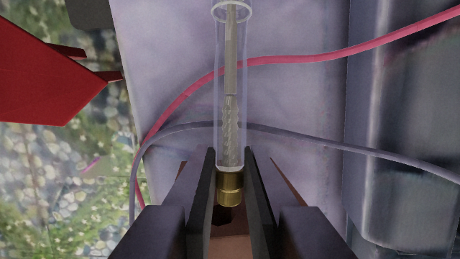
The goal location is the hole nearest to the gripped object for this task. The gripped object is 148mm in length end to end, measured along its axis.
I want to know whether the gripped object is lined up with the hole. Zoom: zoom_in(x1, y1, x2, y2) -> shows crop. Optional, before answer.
zoom_in(110, 69, 300, 259)
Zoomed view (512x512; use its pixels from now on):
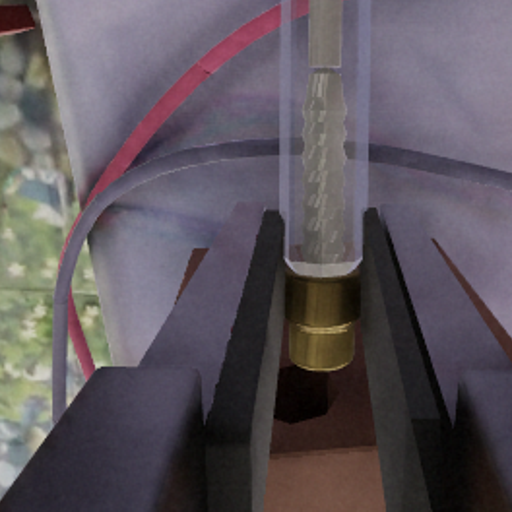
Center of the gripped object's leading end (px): [321, 361]
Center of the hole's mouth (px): [295, 391]
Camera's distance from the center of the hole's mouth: 8.9 cm
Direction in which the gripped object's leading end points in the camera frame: [-0.01, 1.00, 0.07]
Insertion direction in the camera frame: [0.00, 0.97, 0.25]
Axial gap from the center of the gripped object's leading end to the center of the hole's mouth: 9 mm
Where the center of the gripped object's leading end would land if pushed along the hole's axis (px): [321, 412]
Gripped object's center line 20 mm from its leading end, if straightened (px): [320, 228]
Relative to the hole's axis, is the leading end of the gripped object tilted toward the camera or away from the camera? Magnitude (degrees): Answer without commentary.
Toward, 10°
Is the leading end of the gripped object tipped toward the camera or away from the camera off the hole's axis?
Toward
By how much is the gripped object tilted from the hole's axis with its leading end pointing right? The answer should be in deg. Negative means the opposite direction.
-1
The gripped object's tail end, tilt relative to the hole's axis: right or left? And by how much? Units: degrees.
Right, 1°
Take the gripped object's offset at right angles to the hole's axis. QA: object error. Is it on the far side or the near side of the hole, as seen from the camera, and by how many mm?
Near side, 5 mm
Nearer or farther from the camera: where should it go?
farther
